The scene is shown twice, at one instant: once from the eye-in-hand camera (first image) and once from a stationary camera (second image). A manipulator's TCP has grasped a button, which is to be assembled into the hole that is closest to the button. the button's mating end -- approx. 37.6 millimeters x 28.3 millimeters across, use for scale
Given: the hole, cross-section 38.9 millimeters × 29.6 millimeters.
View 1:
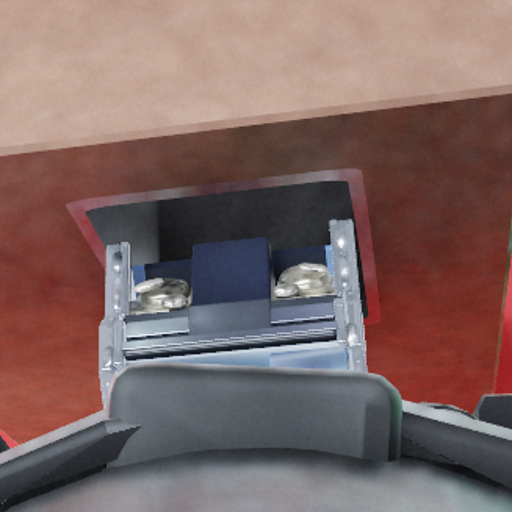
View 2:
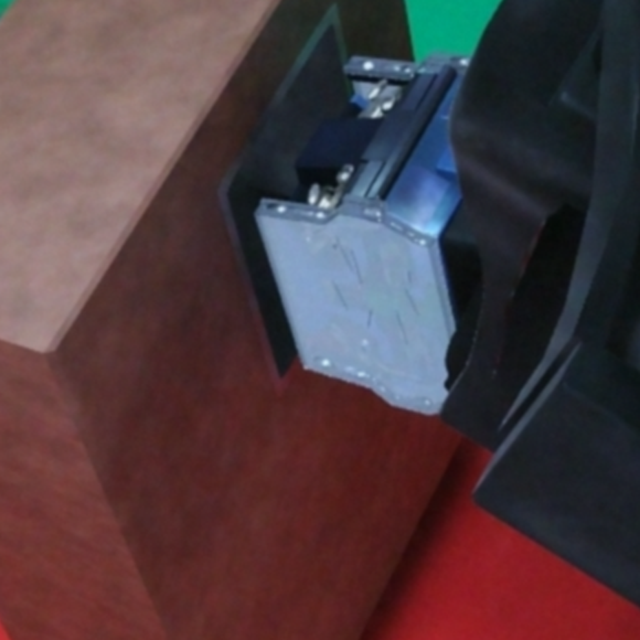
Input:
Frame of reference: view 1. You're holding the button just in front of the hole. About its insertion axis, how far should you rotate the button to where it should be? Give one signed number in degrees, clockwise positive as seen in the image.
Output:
-2°

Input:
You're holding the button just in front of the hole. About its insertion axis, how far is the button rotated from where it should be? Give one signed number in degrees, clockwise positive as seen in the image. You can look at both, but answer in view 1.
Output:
+2°

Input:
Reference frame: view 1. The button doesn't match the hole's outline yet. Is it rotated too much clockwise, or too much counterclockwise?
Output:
It's rotated too much clockwise.

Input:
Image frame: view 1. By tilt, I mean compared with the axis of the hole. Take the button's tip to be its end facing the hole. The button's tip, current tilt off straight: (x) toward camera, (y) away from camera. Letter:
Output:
y
